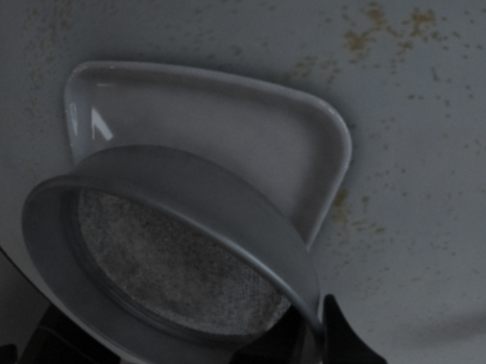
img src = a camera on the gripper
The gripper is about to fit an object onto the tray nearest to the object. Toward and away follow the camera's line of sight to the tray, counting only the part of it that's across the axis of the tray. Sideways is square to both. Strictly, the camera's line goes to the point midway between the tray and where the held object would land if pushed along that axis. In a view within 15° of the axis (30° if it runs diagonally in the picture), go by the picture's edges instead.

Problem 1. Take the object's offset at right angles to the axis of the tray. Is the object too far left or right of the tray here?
right

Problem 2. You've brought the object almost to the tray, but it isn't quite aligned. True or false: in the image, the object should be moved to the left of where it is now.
True

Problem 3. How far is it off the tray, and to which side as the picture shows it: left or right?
11.9 mm to the right
